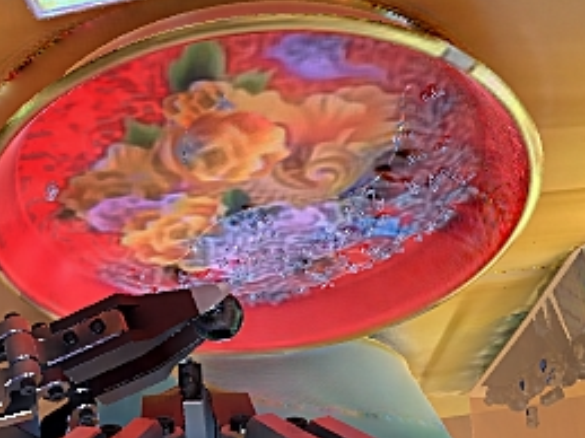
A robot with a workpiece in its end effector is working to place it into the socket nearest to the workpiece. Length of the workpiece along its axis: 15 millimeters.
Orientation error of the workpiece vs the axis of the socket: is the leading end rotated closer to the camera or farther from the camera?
Closer
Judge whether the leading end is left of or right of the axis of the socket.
Left
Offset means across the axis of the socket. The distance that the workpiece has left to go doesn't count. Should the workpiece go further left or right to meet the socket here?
right
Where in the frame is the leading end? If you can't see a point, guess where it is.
(189, 358)
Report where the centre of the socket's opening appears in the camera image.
(219, 334)
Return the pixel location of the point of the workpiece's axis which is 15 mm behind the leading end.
(191, 401)
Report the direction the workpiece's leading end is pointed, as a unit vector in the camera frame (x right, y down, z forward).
[-0.03, -0.94, 0.33]
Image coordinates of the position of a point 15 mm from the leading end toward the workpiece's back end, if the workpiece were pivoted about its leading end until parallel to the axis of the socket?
(190, 399)
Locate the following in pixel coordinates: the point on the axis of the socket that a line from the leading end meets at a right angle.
(220, 353)
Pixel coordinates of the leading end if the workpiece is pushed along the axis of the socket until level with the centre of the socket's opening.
(188, 339)
